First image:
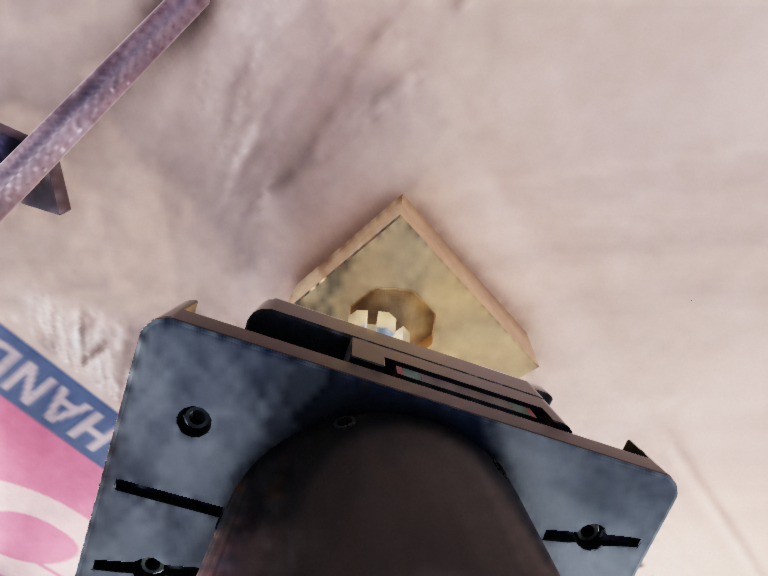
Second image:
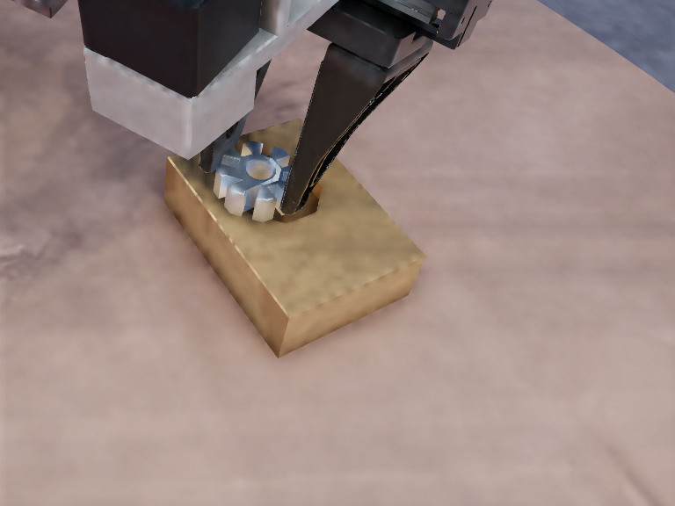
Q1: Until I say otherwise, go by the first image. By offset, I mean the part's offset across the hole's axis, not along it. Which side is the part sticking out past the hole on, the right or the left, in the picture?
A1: left
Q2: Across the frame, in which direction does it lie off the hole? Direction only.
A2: left
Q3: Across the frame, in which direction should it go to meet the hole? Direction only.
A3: right
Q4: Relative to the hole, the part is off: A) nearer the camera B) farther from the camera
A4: B
